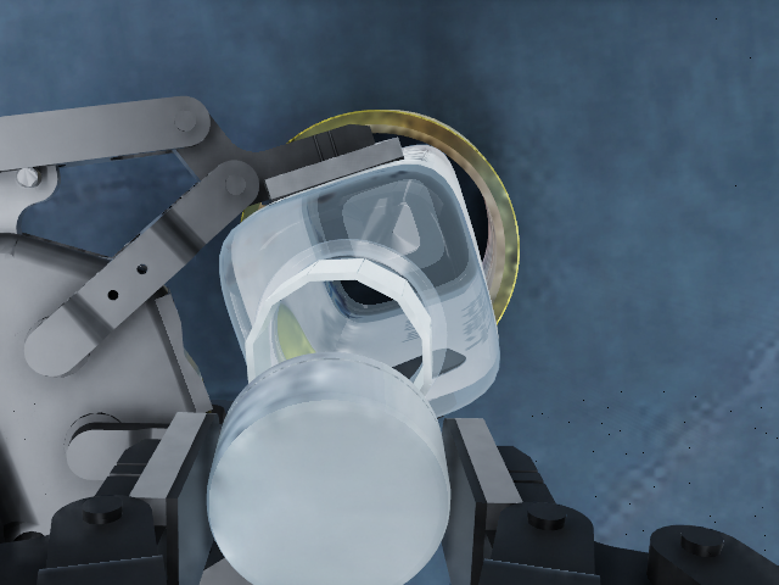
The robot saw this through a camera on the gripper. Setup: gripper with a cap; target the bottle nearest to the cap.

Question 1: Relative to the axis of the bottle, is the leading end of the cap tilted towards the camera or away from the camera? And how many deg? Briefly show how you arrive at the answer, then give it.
If it were straight, the cap would be seen about 23° from end-on
It's seen about 29° from end-on
Its rear end leans 29 - 23 = 6° away from the camera, so its leading end points towards the camera
So: Towards, 6 degrees
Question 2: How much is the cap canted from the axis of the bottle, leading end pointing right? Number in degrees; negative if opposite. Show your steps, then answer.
Leading end at (331, 454)
10 mm back along its center line: (330, 483)
If it were straight, that would be at (324, 476)
The difference has a component of 7.7 px right
At about 5.85 px/mm, that's 7.7 / 5.85 = 1.3 mm
Its rear end leans asin(1.3 / 10) = 7° that way, so its leading end points left
So: -7
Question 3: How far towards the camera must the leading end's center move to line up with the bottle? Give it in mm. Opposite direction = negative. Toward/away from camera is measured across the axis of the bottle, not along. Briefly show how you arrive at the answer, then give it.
Leading end at (331, 454), bottle at (337, 363)
Gap along the axis ≈ 4.5 mm
Pushed straight on, it lands at (334, 444)
Its miss has a component of 77.3 px away from the camera
Scale that way ≈ 5.12 px/mm
Offset = 77.3 / 5.12 = 15.1 mm
So: +15.1
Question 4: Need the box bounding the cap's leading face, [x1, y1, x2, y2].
[219, 350, 442, 549]
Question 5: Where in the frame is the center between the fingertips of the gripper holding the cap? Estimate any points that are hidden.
(330, 479)
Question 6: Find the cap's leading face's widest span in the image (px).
224 px
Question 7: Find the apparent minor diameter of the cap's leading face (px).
197 px
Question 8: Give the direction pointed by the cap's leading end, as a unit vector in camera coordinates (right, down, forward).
[-0.04, -0.32, 0.95]
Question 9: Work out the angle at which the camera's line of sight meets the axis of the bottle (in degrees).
18 degrees
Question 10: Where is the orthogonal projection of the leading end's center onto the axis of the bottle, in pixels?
(334, 371)
